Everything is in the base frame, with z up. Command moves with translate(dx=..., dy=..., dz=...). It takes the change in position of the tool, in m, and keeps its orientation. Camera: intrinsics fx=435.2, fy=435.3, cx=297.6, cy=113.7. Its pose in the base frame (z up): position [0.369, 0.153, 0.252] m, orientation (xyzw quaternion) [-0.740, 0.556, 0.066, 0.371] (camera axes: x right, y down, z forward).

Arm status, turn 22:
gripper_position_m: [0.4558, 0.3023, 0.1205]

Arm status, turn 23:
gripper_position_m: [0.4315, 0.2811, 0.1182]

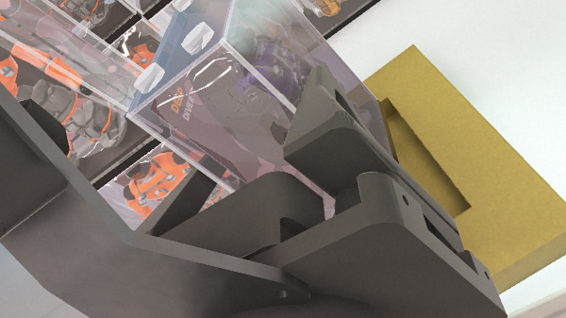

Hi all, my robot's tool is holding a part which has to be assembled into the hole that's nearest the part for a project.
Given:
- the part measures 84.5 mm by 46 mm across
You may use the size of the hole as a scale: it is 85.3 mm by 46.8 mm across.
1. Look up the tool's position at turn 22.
[0.4558, 0.3023, 0.1205]
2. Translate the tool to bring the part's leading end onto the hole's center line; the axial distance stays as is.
translate(dx=0.0142, dy=-0.0040, dz=0.0000)
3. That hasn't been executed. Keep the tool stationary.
translate(dx=0.0000, dy=0.0000, dz=0.0000)
